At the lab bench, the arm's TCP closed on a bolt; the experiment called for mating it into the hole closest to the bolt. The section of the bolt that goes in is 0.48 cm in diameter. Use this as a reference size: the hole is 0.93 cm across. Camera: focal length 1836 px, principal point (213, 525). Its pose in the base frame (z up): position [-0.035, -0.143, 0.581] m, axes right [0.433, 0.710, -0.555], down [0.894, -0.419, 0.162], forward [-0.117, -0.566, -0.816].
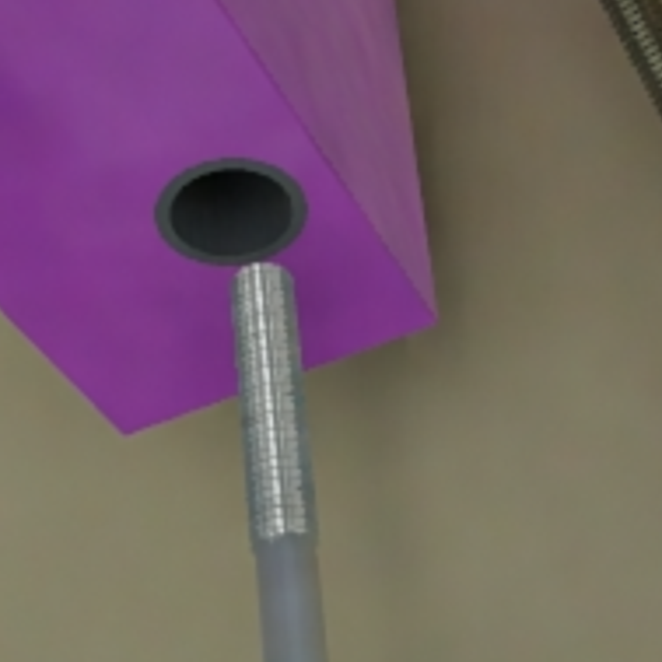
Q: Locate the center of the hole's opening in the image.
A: (231, 213)

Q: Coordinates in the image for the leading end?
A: (260, 277)

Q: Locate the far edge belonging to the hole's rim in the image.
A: (234, 256)

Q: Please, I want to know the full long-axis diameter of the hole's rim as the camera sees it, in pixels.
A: 124

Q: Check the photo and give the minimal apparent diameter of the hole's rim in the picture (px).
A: 87

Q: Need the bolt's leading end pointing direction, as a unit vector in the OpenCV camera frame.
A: [-0.05, -0.83, 0.55]

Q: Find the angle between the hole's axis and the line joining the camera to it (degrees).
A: 46

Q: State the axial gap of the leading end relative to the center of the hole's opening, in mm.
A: 4

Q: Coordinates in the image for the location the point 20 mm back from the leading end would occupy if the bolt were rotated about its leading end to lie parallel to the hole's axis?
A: (275, 494)

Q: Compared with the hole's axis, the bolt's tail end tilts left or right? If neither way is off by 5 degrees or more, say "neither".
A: neither

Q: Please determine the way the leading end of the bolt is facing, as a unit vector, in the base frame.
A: [-0.83, 0.00, -0.56]

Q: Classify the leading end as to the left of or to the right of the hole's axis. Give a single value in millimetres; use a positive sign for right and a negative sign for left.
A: 2

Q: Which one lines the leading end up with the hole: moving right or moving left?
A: left

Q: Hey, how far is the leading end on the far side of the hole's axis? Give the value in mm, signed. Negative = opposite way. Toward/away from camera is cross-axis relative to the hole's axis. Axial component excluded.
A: 3

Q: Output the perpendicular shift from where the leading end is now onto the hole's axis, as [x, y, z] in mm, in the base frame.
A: [-2.0, 0.6, 2.9]

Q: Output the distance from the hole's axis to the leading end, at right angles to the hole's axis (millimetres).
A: 4
